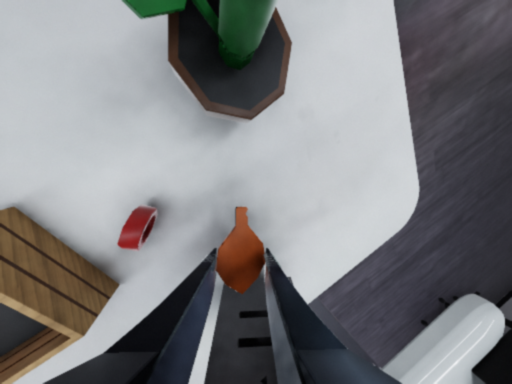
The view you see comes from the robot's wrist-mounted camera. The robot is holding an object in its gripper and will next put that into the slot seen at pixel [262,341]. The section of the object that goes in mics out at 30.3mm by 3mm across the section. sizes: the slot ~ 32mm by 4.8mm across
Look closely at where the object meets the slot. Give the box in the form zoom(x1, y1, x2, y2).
zoom(150, 170, 340, 360)
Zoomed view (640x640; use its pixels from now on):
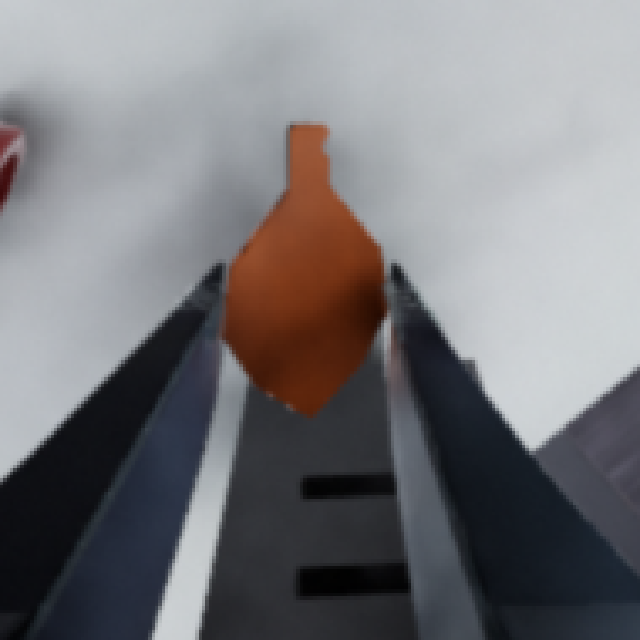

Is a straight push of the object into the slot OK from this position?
Not yet. Swing the object's rear end 14° closer to the camera, pivoting on its leading end. Turn it 17° clockwise, as seen from its rear end. Move the object 13 mm right and 11 mm closer to the camera. Then push it straight in.

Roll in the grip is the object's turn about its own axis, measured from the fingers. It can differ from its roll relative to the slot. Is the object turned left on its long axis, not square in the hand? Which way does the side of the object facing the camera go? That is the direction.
No
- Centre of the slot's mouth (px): (377, 578)
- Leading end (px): (309, 414)
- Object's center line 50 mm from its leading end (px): (307, 162)
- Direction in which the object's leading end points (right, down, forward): [0.01, 1.00, 0.02]
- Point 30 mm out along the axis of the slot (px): (378, 460)
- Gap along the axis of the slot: 28 mm
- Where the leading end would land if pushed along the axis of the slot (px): (314, 518)
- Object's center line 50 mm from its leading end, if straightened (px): (299, 186)
